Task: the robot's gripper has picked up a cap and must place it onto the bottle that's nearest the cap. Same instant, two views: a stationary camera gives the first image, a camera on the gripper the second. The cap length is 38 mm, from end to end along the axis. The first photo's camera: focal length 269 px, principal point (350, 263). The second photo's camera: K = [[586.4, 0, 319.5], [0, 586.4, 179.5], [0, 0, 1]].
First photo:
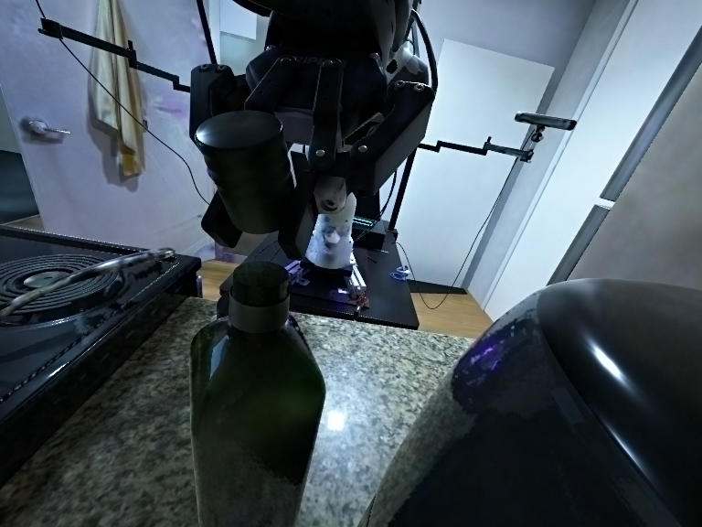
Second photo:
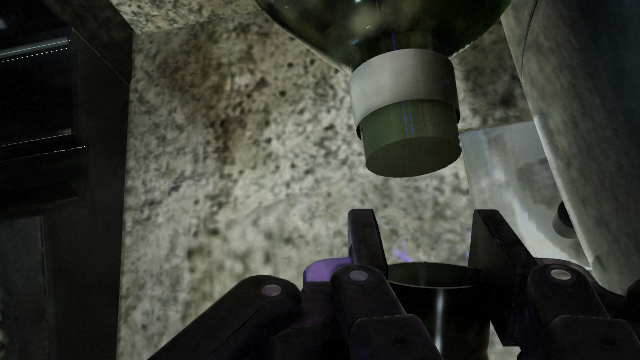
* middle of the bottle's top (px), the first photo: (261, 273)
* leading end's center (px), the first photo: (265, 210)
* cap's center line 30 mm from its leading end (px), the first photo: (245, 148)
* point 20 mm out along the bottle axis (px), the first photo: (264, 237)
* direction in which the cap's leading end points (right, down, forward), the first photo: [-0.01, 0.63, 0.78]
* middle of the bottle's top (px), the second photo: (413, 158)
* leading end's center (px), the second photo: (430, 273)
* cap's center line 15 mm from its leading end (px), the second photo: (429, 329)
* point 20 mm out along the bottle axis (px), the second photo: (423, 225)
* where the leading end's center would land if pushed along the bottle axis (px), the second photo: (412, 159)
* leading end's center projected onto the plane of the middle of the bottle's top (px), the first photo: (261, 273)

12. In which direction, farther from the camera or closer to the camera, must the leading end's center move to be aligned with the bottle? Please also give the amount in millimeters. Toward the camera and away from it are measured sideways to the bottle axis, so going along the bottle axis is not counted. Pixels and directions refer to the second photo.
0 mm

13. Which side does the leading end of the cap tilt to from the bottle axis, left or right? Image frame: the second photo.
right

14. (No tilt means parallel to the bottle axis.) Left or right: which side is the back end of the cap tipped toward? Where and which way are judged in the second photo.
Left

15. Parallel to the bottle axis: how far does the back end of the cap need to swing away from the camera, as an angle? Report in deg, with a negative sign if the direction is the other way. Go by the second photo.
-26

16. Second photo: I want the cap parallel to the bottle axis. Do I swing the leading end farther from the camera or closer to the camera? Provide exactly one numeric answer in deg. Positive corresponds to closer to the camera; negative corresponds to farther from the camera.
-26
